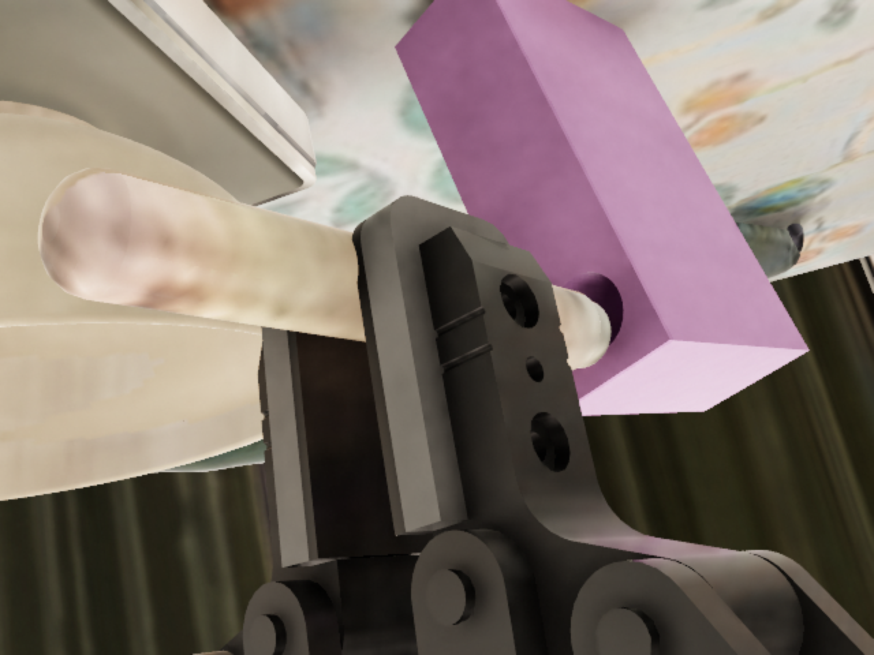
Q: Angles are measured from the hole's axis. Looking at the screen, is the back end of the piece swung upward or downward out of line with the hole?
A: upward

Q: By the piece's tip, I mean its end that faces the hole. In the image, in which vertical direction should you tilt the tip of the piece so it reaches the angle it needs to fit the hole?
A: Up

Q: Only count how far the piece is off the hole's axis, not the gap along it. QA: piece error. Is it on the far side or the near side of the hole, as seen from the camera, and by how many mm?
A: Near side, 1.4 mm

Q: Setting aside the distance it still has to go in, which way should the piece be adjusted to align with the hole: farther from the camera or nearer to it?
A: Farther

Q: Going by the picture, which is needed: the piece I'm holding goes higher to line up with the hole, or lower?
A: higher
